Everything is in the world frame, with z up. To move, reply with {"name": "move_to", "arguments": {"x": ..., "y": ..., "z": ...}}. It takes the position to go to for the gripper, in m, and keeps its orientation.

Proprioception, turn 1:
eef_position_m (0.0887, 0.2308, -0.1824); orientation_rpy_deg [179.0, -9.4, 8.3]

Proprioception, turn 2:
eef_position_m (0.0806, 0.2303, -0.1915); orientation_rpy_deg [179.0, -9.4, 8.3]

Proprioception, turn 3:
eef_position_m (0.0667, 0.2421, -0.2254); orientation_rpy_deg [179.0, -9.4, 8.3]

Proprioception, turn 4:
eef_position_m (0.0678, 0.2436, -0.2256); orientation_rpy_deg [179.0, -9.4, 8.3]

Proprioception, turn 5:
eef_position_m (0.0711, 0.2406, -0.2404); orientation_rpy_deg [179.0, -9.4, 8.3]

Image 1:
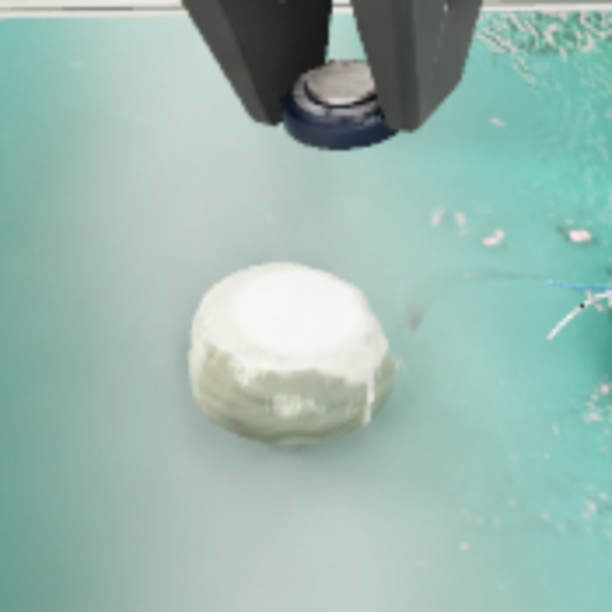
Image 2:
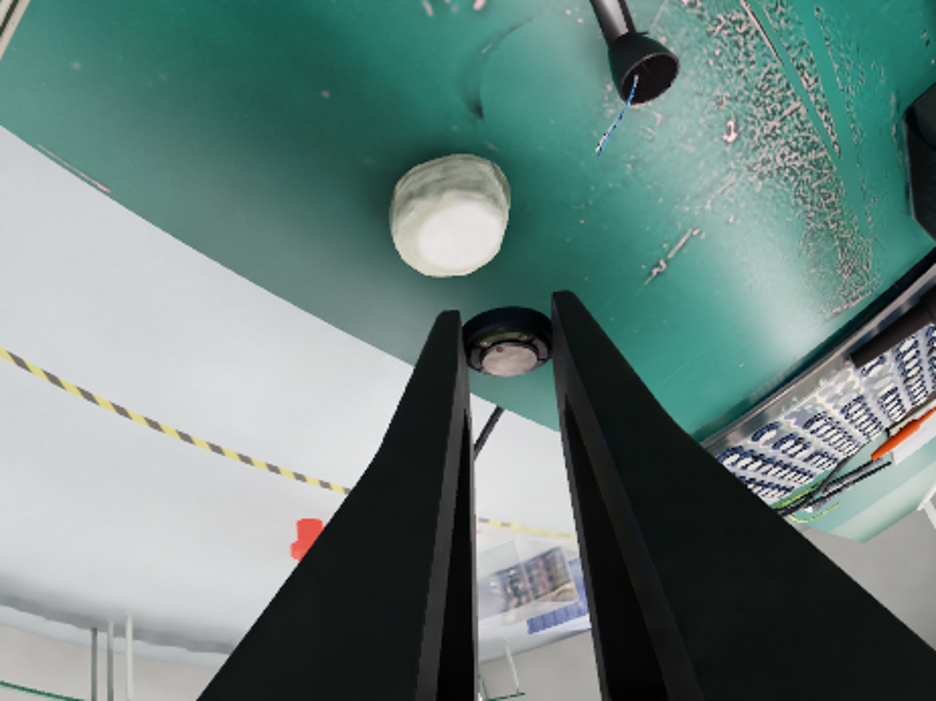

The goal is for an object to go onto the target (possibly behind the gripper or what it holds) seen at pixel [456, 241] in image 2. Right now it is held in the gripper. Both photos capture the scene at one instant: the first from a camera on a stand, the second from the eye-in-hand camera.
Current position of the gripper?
(0.0711, 0.2406, -0.2404)
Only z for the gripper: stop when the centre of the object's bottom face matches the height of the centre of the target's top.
{"name": "move_to", "arguments": {"x": 0.0711, "y": 0.2406, "z": -0.2698}}
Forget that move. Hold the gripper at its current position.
{"name": "move_to", "arguments": {"x": 0.0711, "y": 0.2406, "z": -0.2404}}
